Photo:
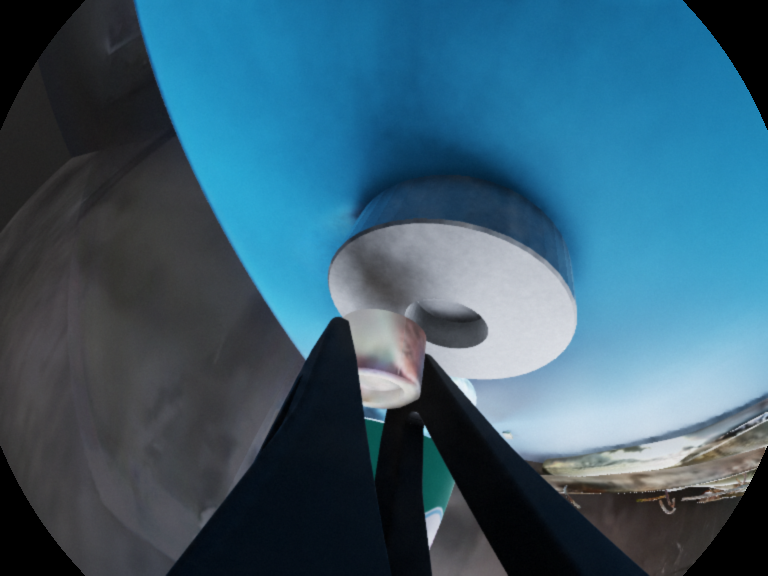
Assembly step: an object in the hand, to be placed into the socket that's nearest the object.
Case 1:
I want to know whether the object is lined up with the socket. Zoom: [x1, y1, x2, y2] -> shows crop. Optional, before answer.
[220, 130, 540, 450]
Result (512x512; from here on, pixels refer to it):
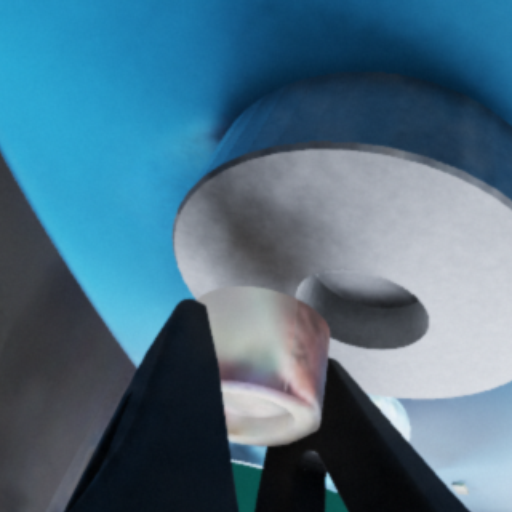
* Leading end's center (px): (259, 329)
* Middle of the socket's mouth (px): (360, 314)
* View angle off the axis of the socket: 58.5 degrees
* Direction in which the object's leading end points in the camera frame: [0.16, -0.75, 0.65]
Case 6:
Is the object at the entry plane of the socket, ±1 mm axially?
No
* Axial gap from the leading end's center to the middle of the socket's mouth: 8.3 mm
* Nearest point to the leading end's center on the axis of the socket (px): (348, 358)
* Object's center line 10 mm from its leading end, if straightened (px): (236, 386)
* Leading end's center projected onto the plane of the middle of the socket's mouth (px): (276, 286)
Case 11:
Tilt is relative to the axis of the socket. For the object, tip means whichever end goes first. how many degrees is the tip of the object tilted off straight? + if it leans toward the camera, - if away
-4.2°
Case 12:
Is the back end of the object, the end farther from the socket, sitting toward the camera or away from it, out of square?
Toward the camera
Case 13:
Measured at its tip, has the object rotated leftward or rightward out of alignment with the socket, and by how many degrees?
Leftward, 10.1°
